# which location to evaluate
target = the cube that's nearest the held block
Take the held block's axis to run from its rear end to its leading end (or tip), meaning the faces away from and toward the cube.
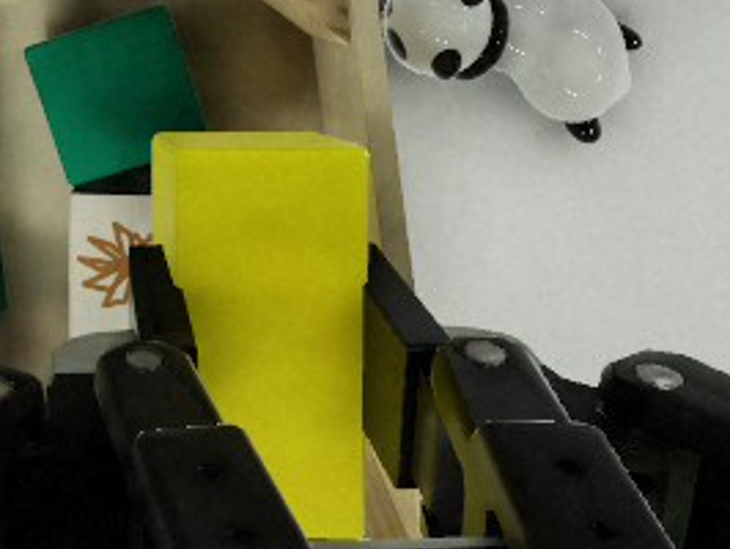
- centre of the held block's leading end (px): (235, 300)
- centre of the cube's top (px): (146, 271)
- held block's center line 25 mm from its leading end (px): (261, 341)
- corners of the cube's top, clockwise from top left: (68, 190), (228, 195), (224, 351), (66, 345)
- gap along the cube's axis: 18.1 mm
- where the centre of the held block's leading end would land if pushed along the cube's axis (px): (229, 273)
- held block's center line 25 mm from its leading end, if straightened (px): (244, 348)
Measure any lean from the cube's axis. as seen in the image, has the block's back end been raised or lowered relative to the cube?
it's been raised.
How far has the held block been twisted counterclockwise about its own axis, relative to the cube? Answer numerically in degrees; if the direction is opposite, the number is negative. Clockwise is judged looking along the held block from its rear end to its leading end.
+1
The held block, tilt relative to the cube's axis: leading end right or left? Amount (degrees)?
left, 6°
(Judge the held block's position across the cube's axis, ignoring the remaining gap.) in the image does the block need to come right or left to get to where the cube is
left
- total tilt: 6°
